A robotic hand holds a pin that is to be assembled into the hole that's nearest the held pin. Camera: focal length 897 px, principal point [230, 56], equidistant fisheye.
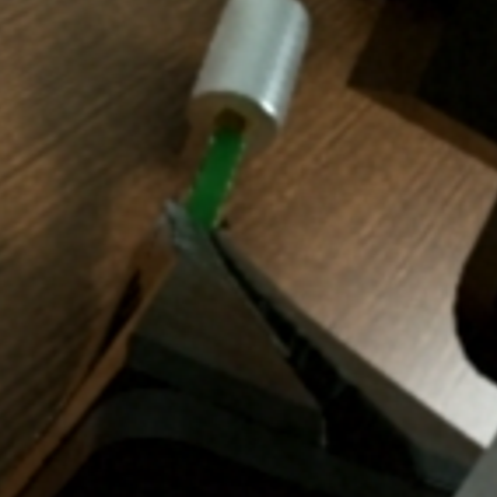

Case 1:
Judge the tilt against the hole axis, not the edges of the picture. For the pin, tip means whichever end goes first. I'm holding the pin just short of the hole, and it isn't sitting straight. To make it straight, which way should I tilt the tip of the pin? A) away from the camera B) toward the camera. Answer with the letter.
A
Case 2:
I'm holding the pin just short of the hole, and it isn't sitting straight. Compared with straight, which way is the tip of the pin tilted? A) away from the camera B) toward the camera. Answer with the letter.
B
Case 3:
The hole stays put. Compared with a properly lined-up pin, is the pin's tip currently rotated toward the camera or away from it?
The tip is rotated 5° toward the camera.
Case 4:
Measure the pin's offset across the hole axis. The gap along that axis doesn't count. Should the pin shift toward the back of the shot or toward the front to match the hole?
Toward the front
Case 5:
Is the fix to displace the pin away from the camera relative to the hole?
No
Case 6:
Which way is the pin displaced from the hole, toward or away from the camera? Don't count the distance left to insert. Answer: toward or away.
away
